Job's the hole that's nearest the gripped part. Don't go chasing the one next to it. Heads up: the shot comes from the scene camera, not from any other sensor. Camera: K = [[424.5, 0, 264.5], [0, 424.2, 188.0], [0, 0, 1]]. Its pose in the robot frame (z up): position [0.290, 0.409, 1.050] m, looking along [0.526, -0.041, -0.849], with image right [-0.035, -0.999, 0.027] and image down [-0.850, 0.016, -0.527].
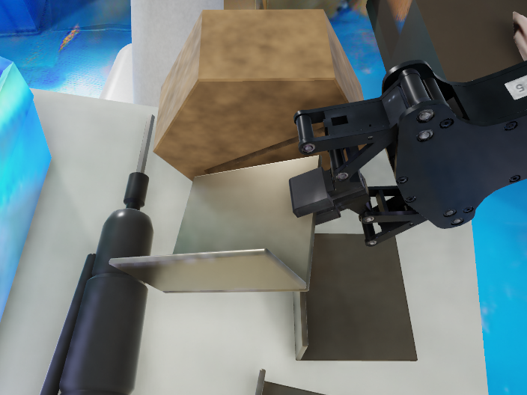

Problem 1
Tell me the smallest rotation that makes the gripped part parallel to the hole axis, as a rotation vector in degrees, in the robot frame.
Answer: [0, 1, 11]
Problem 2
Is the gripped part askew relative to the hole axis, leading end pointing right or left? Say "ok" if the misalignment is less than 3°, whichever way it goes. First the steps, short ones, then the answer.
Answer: Leading end at (253, 167)
50 mm back along its center line: (236, 252)
If it were straight, that would be at (255, 252)
The difference has a component of 19.0 px left
At about 2.06 px/mm, that's 19.0 / 2.06 = 9.2 mm
Its rear end leans asin(9.2 / 50) = 11° that way, so its leading end points right
Final answer: Right
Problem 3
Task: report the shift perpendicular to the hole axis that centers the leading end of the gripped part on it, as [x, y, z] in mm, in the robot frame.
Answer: [0.0, -6.6, 0.0]
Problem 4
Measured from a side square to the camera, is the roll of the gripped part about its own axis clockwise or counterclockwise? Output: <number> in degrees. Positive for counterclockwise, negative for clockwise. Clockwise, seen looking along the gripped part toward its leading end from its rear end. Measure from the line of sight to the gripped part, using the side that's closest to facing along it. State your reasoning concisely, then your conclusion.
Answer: Across its leading end, its midline runs from (196, 177) to (320, 155)
Square to the camera, that would run from (182, 153) to (323, 181)
So it's rolled about 36° counterclockwise
Final answer: +36
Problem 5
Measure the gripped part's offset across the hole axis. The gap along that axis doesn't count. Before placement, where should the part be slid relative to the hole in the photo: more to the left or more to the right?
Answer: It should be slid more to the right.
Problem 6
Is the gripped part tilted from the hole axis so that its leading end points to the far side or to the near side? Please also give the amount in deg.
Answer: 1° to the near side
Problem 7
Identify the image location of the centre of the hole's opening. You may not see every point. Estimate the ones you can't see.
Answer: (264, 150)
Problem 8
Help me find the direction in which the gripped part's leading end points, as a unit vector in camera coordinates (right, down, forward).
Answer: [0.15, -0.85, 0.50]
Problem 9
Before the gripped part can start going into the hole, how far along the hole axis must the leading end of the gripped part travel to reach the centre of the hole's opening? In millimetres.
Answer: 11.0 mm
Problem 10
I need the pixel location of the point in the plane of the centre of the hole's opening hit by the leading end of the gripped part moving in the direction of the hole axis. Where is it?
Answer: (252, 150)
